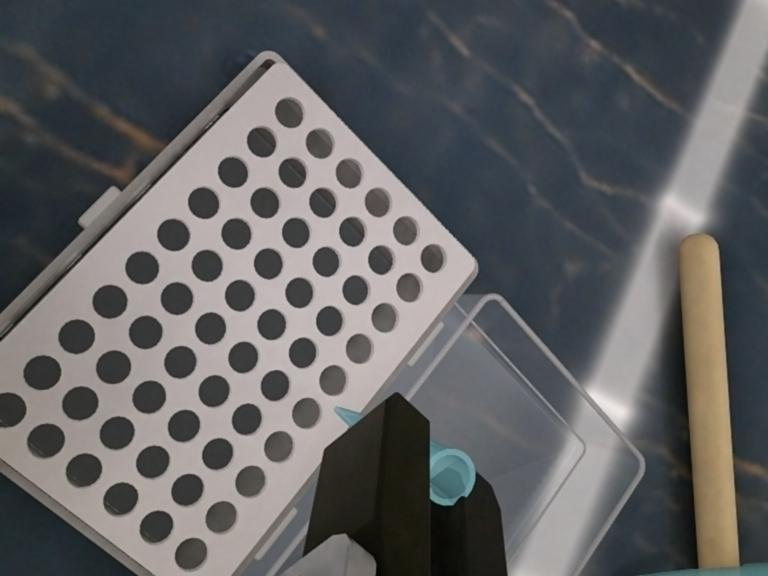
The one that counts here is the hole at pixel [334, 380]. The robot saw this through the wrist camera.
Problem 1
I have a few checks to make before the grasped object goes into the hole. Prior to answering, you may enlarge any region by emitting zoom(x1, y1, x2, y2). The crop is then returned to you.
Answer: zoom(280, 340, 420, 480)
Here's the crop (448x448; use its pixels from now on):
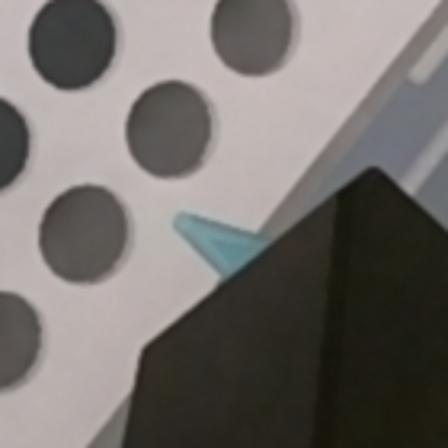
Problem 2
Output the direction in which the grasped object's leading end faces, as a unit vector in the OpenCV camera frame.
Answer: [-0.32, -0.02, 0.95]
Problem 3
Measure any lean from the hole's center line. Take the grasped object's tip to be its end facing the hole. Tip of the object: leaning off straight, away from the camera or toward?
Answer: Away
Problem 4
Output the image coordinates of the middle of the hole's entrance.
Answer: (173, 129)
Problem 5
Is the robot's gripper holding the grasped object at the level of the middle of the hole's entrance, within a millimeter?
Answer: no
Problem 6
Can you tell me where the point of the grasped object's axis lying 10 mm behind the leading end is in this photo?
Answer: (219, 244)
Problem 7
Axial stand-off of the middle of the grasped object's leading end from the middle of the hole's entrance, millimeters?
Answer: 5 mm
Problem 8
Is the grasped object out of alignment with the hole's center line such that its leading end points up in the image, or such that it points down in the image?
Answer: up
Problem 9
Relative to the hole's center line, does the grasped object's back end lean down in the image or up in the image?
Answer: down
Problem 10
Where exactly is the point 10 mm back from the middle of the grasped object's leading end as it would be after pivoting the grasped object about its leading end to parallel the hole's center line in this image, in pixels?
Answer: (228, 236)
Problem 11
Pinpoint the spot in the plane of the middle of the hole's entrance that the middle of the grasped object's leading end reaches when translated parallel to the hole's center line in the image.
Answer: (161, 215)
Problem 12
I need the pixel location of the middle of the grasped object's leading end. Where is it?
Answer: (182, 222)
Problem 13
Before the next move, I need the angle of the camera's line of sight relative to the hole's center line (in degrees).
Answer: 20
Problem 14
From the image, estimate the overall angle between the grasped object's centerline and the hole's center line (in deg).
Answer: 5
